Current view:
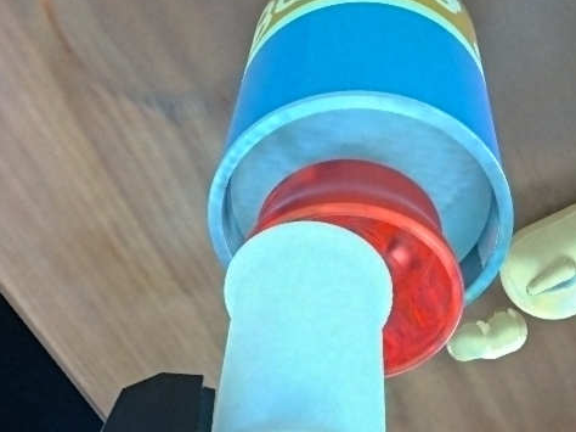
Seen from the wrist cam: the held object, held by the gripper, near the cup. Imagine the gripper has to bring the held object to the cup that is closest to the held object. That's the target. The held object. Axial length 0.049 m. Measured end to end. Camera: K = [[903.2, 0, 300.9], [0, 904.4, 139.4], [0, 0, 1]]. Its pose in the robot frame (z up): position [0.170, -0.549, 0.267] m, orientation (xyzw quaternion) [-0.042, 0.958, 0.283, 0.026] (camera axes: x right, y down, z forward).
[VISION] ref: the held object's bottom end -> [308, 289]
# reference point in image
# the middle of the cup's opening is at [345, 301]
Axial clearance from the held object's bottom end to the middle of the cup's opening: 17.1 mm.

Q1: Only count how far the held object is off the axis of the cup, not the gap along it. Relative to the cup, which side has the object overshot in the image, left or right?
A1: Left
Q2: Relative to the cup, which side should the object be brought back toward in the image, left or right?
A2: Right
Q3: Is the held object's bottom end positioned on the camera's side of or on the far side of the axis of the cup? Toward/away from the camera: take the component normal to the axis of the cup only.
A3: Camera's side
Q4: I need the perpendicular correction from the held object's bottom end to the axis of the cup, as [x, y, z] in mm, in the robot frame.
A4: [-7.6, 17.8, 0.0]
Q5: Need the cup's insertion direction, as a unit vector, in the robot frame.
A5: [0.00, 0.00, -1.00]
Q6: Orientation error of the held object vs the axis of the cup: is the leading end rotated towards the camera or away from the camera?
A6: Away
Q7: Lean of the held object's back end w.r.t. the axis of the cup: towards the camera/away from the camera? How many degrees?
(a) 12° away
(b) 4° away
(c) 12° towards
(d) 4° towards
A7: d
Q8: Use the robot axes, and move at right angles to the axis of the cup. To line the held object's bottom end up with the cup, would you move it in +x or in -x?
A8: -x
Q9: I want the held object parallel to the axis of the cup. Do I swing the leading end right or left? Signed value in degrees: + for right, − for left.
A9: 1
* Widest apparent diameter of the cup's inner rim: 214 px
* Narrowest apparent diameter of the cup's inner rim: 159 px
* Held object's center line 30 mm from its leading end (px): [300, 417]
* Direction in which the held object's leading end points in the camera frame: [0.05, -0.48, 0.88]
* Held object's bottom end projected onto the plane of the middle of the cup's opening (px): [314, 228]
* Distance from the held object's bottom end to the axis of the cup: 1.94 cm
